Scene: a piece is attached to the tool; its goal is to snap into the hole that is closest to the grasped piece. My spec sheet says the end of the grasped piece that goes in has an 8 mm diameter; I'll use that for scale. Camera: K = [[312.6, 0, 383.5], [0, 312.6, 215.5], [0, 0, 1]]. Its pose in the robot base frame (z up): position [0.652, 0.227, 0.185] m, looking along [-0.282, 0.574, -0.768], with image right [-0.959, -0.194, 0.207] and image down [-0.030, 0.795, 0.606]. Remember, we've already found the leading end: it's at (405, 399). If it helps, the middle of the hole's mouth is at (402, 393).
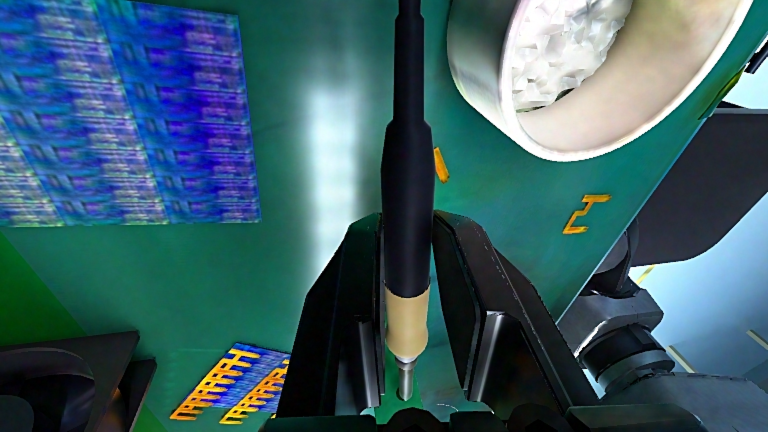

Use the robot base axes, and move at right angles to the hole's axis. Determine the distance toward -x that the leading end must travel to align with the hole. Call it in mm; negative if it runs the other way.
-0.6

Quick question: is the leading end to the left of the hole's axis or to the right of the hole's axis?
Right

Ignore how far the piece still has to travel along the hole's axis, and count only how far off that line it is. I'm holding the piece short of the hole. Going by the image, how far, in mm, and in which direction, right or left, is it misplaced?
1.8 mm, right

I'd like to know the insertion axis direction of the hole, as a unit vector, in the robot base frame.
[-0.24, 0.97, 0.00]

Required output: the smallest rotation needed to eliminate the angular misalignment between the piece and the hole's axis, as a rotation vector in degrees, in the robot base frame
[2, 0, 0]

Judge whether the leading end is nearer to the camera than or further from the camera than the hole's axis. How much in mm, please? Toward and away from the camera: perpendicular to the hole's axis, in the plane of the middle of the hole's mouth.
Nearer, 4.6 mm

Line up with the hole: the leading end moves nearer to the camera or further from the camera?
Further

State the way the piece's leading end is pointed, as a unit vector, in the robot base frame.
[-0.25, 0.97, -0.04]

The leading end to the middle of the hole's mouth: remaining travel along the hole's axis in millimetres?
1.9 mm

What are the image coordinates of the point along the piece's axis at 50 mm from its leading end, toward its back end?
(406, 364)

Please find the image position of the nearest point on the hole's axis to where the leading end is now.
(402, 391)

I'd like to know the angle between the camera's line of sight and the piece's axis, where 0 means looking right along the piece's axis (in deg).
19°

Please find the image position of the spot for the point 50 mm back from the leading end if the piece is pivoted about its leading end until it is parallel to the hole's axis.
(405, 360)

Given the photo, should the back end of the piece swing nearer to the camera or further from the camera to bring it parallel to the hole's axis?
Further

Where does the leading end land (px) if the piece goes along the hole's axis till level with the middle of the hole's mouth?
(405, 401)

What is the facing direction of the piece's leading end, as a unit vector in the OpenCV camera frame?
[0.04, 0.76, 0.65]
